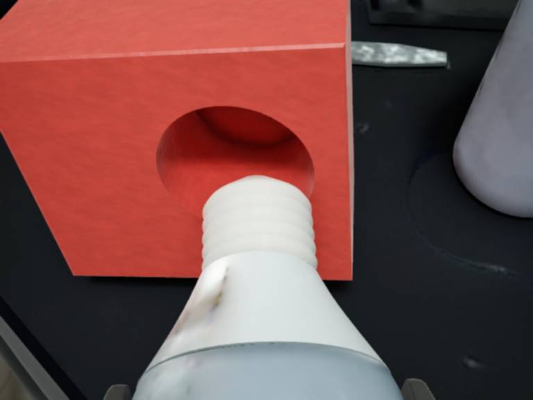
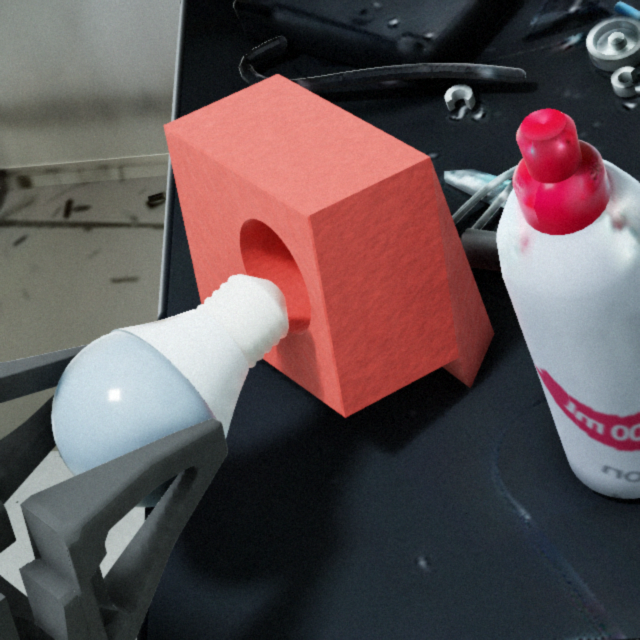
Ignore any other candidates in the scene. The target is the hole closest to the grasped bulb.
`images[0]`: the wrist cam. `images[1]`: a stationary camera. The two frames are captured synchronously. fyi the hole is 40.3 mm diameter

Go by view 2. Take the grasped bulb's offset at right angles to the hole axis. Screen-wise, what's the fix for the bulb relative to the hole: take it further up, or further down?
Take it further up on the screen.
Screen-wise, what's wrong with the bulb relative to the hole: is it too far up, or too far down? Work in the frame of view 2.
It's too far down on the screen.
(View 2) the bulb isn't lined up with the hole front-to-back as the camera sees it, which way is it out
forward, toward the camera
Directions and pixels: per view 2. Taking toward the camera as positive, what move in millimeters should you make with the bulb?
-4.4 mm
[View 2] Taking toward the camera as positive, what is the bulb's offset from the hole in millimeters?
4.4 mm
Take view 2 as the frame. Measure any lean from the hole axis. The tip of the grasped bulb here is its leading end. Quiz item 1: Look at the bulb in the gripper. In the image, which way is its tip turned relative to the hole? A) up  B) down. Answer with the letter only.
A
